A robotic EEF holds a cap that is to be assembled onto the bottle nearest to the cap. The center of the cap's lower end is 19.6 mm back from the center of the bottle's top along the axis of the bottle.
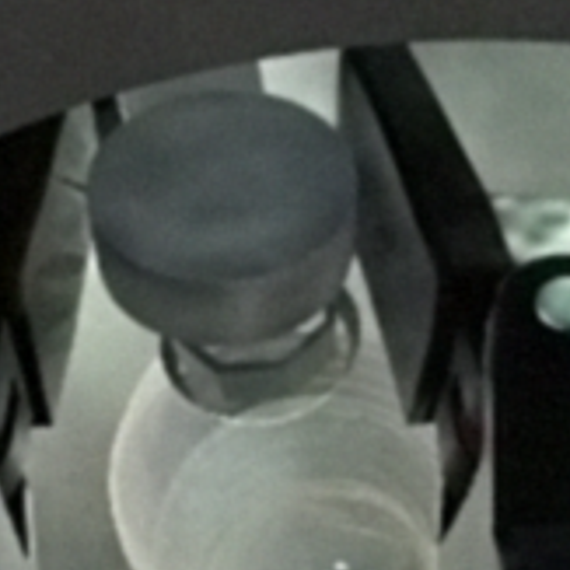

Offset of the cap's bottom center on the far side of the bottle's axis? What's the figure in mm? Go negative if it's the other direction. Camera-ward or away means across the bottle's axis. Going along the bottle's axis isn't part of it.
-5.1
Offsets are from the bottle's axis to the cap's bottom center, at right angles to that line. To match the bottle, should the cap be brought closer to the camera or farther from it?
Farther
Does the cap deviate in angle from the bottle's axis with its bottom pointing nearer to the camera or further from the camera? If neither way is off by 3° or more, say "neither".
neither
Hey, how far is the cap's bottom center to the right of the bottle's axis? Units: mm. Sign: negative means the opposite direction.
-1.4
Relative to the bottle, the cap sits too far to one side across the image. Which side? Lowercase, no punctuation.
left
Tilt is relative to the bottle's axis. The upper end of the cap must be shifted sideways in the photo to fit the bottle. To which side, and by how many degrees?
Left, 6°
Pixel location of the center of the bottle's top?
(251, 302)
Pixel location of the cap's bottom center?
(224, 243)
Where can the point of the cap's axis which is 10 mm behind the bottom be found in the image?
(220, 181)
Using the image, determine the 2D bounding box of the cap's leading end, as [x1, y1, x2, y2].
[97, 156, 353, 348]
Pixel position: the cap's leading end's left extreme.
(97, 261)
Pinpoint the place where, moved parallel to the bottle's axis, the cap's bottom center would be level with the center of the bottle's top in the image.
(248, 336)
